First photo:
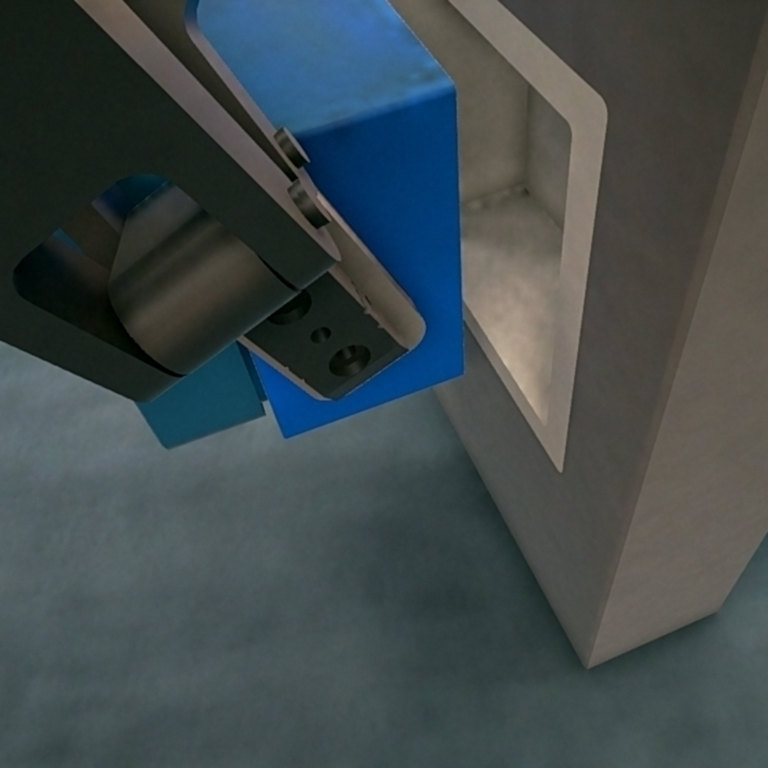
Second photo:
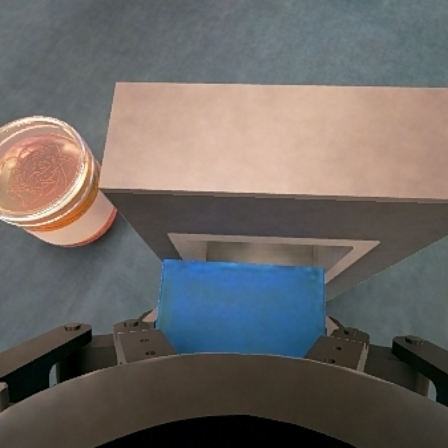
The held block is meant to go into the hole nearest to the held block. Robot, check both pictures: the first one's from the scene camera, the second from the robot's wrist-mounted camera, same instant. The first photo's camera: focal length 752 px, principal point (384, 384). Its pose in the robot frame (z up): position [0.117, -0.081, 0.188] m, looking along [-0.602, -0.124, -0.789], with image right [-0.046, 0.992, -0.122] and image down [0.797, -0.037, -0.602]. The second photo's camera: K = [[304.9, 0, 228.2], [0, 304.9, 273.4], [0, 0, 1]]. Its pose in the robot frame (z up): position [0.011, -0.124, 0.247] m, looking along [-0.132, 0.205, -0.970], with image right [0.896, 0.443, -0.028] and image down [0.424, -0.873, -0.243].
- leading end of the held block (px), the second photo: (241, 281)
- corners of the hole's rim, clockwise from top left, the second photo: (187, 240), (356, 246), (314, 282), (204, 278)
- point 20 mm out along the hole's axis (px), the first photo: (366, 227)
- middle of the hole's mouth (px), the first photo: (467, 192)
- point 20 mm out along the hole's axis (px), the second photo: (262, 305)
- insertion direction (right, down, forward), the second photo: [0.05, -0.97, 0.24]
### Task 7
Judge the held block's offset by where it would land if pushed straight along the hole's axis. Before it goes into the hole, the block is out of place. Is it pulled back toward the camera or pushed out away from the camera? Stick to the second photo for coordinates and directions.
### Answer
Pulled back
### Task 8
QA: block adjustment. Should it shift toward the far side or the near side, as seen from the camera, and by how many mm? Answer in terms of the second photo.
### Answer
Far side, 5.2 mm
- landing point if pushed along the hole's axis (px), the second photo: (242, 262)
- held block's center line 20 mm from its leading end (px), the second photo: (239, 323)
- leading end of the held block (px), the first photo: (394, 155)
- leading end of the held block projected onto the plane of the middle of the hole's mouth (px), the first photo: (442, 139)
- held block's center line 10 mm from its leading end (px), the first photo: (343, 171)
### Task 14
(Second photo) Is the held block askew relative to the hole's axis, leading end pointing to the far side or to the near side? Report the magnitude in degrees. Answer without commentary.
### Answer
1 degree to the far side
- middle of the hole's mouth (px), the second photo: (263, 265)
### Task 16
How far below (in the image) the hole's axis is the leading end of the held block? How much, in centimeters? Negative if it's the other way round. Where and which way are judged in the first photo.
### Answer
-1.05
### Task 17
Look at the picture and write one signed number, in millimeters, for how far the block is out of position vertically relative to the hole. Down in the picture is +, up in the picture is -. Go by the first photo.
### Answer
-10.5 mm
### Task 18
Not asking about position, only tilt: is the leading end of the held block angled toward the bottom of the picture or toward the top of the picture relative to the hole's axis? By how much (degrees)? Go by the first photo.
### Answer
1 degree down
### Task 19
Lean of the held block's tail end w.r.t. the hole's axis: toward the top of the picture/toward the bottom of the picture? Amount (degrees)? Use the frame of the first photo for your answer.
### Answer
1 degree up
